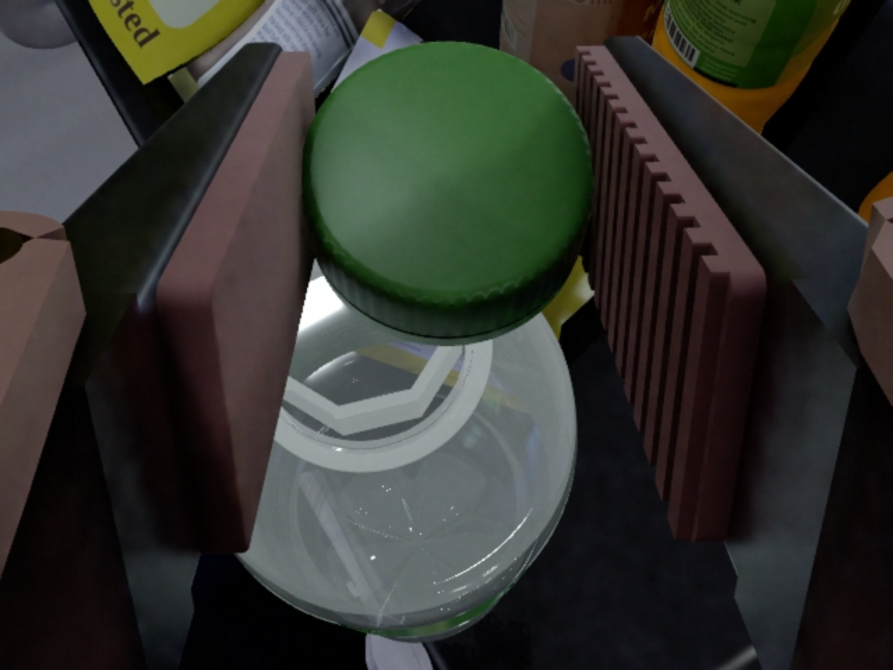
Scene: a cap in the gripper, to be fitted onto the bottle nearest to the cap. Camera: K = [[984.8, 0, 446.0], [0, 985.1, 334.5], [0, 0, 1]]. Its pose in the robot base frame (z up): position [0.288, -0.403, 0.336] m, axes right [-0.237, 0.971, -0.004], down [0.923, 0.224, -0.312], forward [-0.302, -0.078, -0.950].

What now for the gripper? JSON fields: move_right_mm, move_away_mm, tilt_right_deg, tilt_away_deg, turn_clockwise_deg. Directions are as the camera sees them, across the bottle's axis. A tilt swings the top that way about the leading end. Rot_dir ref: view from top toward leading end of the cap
{"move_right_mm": -11.1, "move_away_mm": -7.0, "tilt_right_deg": -1, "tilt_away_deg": 0, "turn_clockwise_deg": 0}

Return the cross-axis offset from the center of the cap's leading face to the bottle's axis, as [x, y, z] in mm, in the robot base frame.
[10.5, -7.8, 0.0]

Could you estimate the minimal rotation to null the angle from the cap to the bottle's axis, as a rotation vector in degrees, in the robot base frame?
[1, 0, 0]

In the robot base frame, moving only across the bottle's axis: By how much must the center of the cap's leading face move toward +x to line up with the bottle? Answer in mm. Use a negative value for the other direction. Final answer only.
10.5

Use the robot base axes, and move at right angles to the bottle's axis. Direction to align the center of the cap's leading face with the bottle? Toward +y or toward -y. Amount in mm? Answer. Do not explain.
-y, 7.8 mm

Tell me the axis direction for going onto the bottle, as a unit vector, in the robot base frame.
[0.00, 0.00, -1.00]
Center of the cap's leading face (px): [446, 215]
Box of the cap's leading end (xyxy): [309, 95, 583, 346]
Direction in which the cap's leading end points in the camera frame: [-0.01, 0.31, 0.95]

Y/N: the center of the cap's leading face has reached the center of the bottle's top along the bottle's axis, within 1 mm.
No
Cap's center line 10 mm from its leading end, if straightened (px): [445, 171]
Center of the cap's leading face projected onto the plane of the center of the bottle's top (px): [446, 245]
